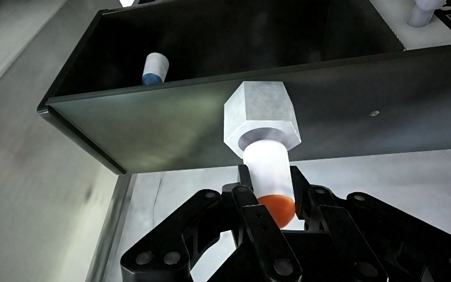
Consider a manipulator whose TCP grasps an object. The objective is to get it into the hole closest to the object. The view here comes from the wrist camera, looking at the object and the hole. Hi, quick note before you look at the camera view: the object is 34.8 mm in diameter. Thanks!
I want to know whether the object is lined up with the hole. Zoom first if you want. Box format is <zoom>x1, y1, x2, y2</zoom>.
<zoom>170, 80, 340, 250</zoom>
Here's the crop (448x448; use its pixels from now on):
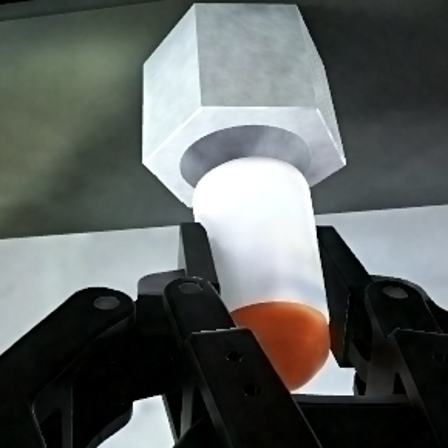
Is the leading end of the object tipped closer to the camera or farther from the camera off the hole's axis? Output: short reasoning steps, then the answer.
If it were straight, the object would be seen about 59° from end-on
It's seen about 51° from end-on
Its rear end leans 59 - 51 = 8° closer to the camera, so its leading end points farther from the camera
=> Farther
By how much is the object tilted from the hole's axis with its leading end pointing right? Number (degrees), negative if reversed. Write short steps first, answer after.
Leading end at [249, 190]
50 mm back along its center line: [272, 346]
If it were straight, that would be at [267, 356]
The difference has a component of 5.7 px right
At about 4.02 px/mm, that's 5.7 / 4.02 = 1.4 mm
Its rear end leans asin(1.4 / 50) = 2° that way, so its leading end points left
=> -2
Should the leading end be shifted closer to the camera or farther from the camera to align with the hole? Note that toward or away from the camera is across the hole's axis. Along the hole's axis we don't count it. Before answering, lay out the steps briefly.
Leading end at [249, 190], hole at [244, 164]
Gap along the axis ≈ 6.3 mm
Pushed straight in, it lands at [247, 173]
Its miss has a component of 8.8 px farther from the camera
Scale that way ≈ 1.76 px/mm
Offset = 8.8 / 1.76 = 5.0 mm
=> Closer
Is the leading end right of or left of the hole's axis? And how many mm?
0.4 mm right
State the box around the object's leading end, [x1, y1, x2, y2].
[194, 153, 304, 223]
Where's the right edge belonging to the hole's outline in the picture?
[311, 157]
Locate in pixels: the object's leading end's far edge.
[252, 222]
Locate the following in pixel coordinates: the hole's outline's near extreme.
[240, 125]
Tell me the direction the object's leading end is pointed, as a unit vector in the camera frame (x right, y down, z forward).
[0.00, -0.74, 0.68]
